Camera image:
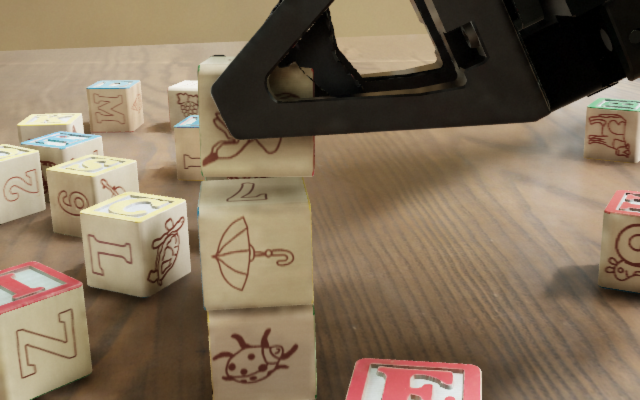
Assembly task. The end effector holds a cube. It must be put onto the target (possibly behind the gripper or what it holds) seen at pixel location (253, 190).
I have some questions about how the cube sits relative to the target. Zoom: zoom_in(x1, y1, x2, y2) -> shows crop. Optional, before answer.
zoom_in(130, 20, 370, 260)
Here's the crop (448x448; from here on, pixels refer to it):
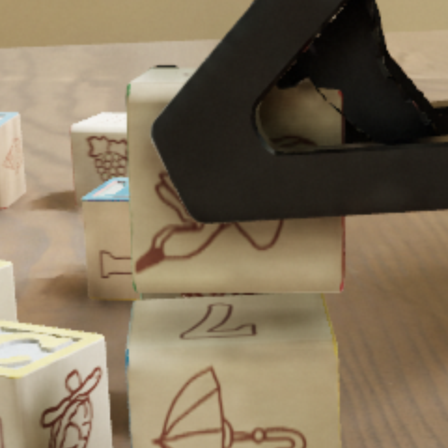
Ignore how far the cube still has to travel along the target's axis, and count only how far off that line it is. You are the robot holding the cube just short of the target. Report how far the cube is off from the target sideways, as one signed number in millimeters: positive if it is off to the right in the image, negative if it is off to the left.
+3 mm
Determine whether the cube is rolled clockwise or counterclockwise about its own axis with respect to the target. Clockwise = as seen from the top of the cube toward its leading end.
clockwise
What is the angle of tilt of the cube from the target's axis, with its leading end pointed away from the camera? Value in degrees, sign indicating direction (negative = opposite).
-4
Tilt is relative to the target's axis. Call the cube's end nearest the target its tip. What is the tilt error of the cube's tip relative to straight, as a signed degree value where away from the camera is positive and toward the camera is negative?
-4°
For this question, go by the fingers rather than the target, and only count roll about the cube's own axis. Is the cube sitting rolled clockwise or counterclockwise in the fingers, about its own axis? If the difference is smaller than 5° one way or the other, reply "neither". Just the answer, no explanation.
neither
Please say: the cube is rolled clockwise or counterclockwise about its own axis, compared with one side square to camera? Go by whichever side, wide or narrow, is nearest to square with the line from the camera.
clockwise
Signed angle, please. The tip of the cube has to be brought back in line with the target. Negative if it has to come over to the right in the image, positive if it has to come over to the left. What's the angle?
-2°
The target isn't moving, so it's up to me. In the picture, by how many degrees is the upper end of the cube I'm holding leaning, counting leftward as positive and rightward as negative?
-2°
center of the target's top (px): [229, 318]
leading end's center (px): [244, 275]
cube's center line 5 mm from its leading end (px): [244, 242]
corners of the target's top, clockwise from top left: [131, 297], [324, 288], [338, 342], [123, 353]
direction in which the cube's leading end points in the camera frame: [0.00, 0.97, 0.24]
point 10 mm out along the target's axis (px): [226, 254]
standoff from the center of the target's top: 7 mm
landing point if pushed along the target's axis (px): [246, 317]
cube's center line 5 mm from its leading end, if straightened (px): [243, 242]
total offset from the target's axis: 3 mm
